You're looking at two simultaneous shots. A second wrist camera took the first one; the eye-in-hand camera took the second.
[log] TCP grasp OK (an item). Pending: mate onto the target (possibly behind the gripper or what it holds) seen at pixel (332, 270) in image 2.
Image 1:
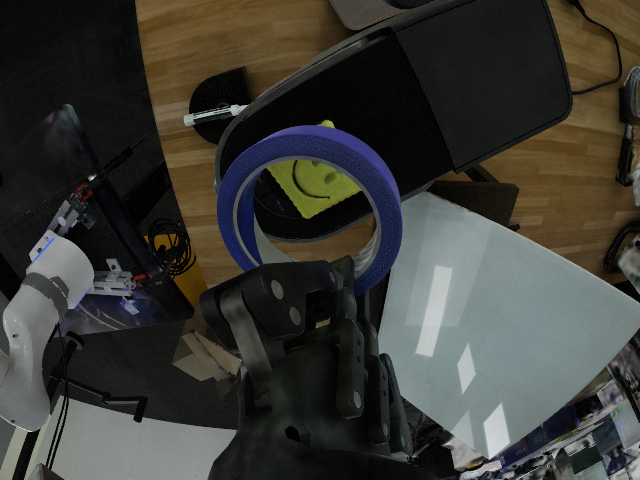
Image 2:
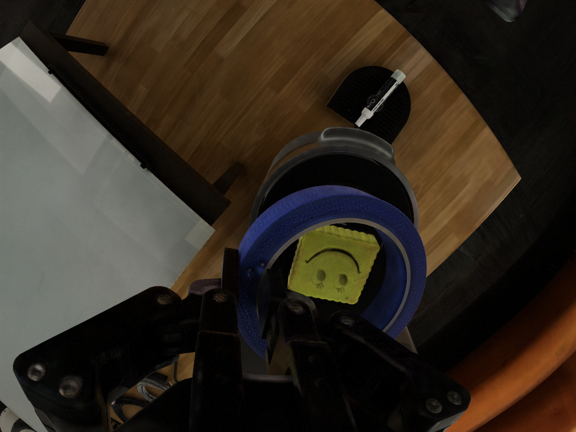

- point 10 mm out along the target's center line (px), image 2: [334, 278]
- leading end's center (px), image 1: [313, 211]
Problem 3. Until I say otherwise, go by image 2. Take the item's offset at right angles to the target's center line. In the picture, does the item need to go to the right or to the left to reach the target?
It needs to go to the right.
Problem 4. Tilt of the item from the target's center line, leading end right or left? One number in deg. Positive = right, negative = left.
-13
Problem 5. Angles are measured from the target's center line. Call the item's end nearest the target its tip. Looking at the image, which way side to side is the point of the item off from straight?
Left
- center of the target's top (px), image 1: [317, 175]
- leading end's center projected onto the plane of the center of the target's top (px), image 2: [322, 255]
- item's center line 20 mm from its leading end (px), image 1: [305, 226]
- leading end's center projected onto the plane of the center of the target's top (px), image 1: [313, 192]
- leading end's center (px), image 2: [325, 276]
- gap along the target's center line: 2.45 cm
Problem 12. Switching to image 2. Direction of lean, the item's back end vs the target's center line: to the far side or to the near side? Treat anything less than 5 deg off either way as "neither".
neither
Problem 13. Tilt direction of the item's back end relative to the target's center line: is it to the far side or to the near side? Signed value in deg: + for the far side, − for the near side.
-4
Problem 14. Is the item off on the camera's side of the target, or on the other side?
the camera's side
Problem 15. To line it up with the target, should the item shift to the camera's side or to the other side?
the other side
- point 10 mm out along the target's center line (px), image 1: [317, 181]
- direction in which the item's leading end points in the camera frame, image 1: [0.20, -0.50, 0.84]
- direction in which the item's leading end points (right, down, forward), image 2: [-0.17, -0.26, 0.95]
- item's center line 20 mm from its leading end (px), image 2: [336, 293]
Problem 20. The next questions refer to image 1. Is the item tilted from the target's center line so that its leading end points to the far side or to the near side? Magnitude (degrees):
far side, 4 deg
